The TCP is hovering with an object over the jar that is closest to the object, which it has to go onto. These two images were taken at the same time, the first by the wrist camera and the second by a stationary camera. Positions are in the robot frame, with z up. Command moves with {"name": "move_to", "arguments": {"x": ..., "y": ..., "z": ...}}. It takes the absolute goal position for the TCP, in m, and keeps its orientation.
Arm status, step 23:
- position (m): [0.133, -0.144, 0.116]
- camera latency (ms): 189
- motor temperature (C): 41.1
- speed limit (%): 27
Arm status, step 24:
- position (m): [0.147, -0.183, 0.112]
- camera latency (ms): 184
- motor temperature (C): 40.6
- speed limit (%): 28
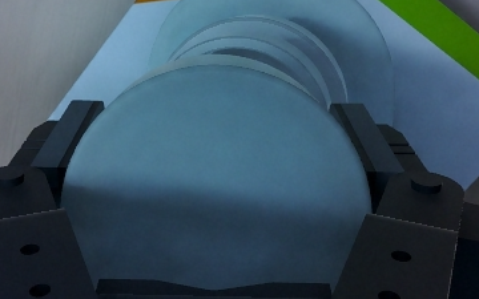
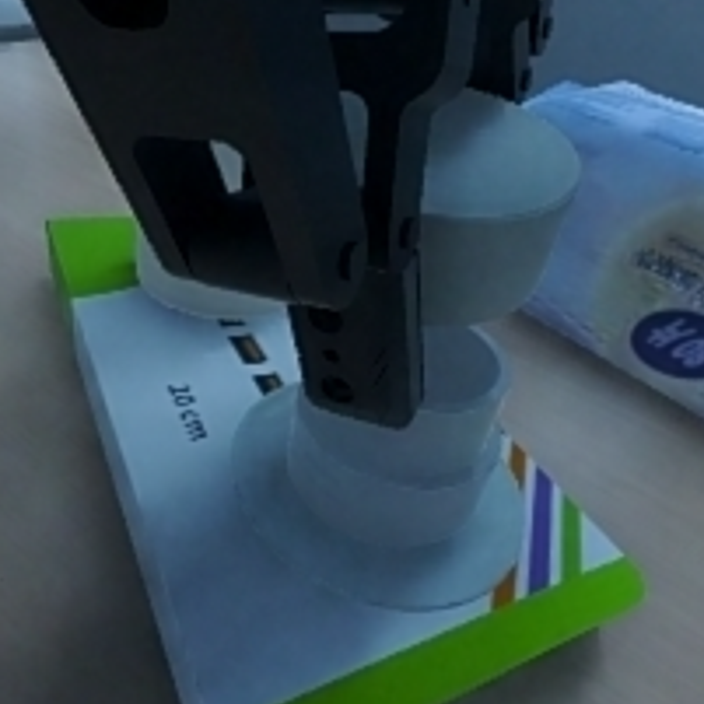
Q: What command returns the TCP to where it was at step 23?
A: {"name": "move_to", "arguments": {"x": 0.133, "y": -0.144, "z": 0.116}}
